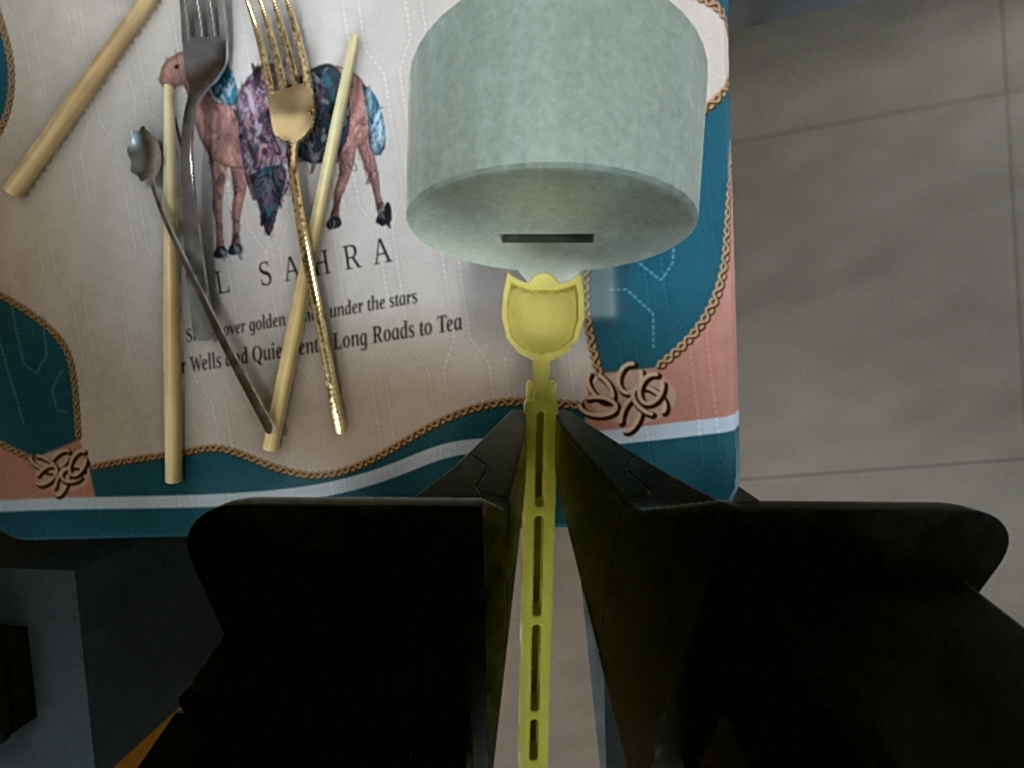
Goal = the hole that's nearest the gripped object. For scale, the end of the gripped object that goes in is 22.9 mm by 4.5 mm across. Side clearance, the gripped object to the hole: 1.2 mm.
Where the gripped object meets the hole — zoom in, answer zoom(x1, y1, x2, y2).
zoom(320, 160, 780, 620)
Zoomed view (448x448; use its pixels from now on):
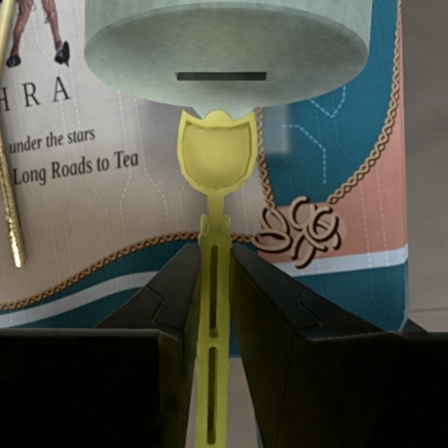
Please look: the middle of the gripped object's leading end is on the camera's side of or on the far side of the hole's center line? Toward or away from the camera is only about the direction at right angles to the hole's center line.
far side
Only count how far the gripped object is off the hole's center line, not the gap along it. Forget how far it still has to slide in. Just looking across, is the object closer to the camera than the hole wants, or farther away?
farther away
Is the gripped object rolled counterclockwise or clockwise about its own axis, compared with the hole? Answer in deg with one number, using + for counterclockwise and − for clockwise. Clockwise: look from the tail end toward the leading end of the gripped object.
-8.5
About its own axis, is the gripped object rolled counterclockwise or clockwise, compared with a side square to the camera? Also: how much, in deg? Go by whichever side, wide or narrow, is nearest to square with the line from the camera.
6.1° clockwise
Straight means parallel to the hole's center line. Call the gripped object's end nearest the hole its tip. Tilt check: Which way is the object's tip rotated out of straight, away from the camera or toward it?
The tip is rotated 4.2° toward the camera.
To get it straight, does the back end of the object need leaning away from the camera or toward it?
Toward the camera
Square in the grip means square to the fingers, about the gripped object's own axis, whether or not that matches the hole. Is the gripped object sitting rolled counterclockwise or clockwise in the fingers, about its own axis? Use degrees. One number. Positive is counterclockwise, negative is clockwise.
-0.9
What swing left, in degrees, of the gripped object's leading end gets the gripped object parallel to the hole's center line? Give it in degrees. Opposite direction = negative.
-1.1
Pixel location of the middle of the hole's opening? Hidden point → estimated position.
[220, 76]
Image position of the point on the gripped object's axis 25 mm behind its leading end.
[215, 198]
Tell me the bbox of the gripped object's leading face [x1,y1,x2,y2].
[181, 108, 255, 112]
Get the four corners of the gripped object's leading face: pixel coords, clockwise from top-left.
[181, 108], [255, 110], [251, 112], [181, 111]
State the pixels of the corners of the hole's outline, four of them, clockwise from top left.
[173, 72], [268, 71], [266, 80], [177, 80]
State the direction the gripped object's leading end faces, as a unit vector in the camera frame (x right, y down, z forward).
[0.01, -0.99, -0.13]
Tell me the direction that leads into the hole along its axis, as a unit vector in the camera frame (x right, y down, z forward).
[0.04, -1.00, -0.06]
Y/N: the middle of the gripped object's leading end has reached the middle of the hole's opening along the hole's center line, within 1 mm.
no
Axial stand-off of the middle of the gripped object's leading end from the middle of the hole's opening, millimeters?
9.0 mm
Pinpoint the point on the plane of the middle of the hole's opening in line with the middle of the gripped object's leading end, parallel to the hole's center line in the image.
[218, 78]
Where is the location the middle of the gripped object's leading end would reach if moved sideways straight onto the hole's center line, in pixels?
[219, 109]
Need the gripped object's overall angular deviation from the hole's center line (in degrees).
4.3
